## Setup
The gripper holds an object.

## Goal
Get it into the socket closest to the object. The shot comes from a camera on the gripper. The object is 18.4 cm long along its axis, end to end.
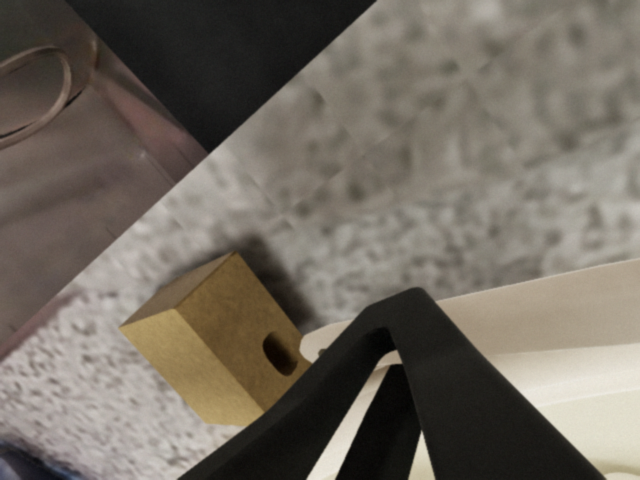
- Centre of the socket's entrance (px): (280, 353)
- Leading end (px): (305, 351)
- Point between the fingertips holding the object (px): (411, 324)
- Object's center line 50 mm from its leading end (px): (480, 324)
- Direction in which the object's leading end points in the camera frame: [-0.70, 0.28, 0.66]
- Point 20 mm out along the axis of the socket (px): (325, 347)
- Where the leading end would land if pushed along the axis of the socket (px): (268, 356)
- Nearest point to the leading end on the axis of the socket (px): (317, 348)

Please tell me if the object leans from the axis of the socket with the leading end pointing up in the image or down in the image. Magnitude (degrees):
Down, 0.8°

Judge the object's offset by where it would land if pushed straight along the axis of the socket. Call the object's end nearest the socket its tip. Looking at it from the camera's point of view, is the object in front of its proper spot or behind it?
front

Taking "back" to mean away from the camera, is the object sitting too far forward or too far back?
too far forward

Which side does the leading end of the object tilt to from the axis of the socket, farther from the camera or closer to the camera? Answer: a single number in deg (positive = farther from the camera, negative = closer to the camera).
-1.4
